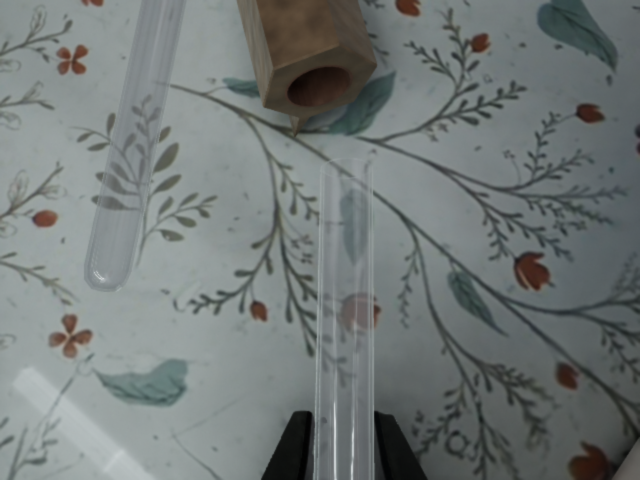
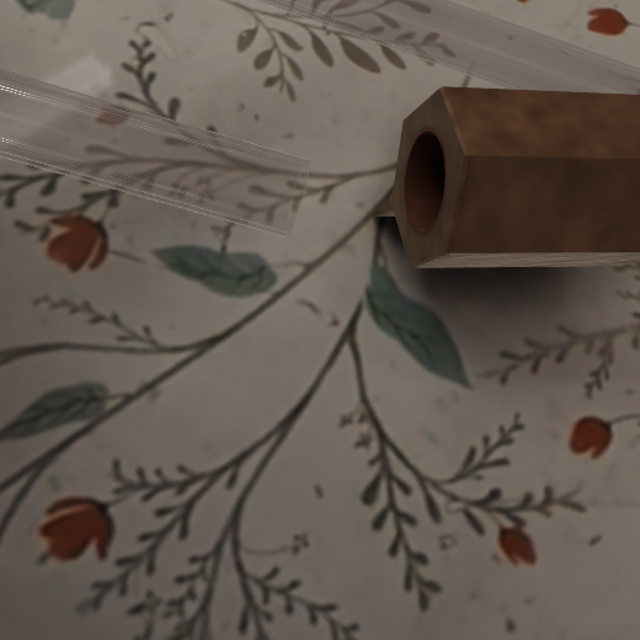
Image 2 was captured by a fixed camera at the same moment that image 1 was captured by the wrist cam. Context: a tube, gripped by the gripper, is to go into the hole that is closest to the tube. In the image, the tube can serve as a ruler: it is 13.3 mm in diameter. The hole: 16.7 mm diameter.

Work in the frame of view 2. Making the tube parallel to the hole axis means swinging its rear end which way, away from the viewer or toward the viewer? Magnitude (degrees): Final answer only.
6° toward
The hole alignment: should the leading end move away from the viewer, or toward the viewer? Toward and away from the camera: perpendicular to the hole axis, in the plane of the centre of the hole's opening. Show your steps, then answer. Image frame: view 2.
View 2: leading end at [296, 199], hole at [423, 182]
View 1: leading end at [346, 168], hole at [318, 87]
Let g be the gap along the axis, d the offset away from view 2's camera, and s the offset downward in view 2
s ≈ 3.1 mm
In view 2 it looks 20.8 mm out along the axis: 0.92 g + 0.4 d = 20.8
In view 1 it looks 1.3 mm across the axis (right is positive): -0.65 d + 0.76 s = 1.3
Solving: g = 21.9 mm, d = 1.6 mm
Answer: toward
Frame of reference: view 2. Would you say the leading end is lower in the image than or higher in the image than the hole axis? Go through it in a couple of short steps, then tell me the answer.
Leading end at [296, 199], hole at [423, 182]
Gap along the axis ≈ 22.0 mm
Pushed straight in, it lands at [419, 200]
Its miss has a component of 18.3 px toward the bottom of the picture
Scale that way ≈ 5.93 px/mm
Offset = 18.3 / 5.93 = 3.1 mm
Answer: lower
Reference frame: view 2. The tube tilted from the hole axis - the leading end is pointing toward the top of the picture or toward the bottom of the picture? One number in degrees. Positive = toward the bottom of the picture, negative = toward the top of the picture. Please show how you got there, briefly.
Leading end at [296, 199]
30 mm back along its center line: [121, 148]
If it were straight, that would be at [115, 197]
The difference has a component of 49.2 px toward the top of the picture
At about 6.36 px/mm, that's 49.2 / 6.36 = 7.7 mm
Its rear end leans asin(7.7 / 30) = 15° that way, so its leading end points toward the bottom of the picture
Answer: 15
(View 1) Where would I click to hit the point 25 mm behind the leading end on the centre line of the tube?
[345, 265]
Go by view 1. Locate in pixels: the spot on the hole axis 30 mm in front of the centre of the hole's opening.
[348, 196]
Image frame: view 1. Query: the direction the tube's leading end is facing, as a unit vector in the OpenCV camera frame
[0.02, -0.97, 0.22]
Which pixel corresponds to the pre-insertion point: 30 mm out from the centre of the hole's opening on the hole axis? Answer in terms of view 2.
[251, 179]
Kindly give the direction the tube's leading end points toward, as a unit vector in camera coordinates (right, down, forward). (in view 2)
[0.96, 0.24, 0.16]
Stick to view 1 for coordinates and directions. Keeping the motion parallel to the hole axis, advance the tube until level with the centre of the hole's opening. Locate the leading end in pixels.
[325, 92]
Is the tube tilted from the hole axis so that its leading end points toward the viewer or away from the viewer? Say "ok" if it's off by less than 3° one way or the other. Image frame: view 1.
away
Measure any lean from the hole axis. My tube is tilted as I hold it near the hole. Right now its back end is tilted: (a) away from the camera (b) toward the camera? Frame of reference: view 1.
b
